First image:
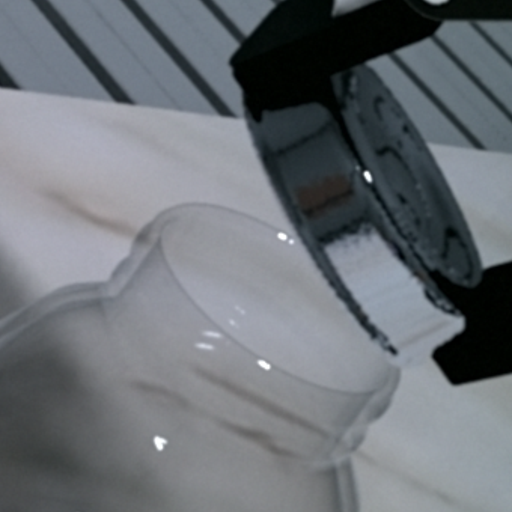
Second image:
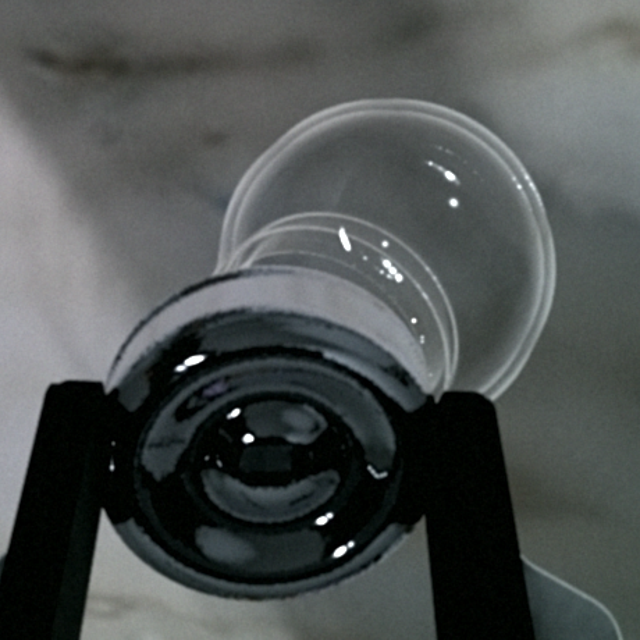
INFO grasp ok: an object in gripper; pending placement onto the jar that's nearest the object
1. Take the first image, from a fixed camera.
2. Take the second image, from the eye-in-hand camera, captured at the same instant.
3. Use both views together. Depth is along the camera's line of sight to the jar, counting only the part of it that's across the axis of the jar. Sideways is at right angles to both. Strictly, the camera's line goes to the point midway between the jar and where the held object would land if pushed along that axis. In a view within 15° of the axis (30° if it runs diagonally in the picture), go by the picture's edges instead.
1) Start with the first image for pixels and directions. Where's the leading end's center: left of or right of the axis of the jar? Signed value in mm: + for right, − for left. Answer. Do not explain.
-0.2
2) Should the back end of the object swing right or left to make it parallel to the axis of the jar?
left
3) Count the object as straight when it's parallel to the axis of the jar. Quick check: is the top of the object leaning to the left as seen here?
No.
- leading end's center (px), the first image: [332, 221]
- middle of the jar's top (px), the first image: [280, 297]
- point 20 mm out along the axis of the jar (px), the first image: [348, 201]
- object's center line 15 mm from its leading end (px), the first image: [415, 174]
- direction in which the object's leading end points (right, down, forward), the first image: [-0.83, 0.46, 0.32]
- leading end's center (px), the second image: [270, 413]
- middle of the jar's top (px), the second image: [308, 365]
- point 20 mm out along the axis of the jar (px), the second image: [260, 427]
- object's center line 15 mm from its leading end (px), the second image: [272, 475]
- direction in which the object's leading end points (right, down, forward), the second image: [-0.10, -0.33, 0.94]
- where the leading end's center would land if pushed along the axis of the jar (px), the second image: [307, 364]
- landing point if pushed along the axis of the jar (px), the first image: [278, 296]
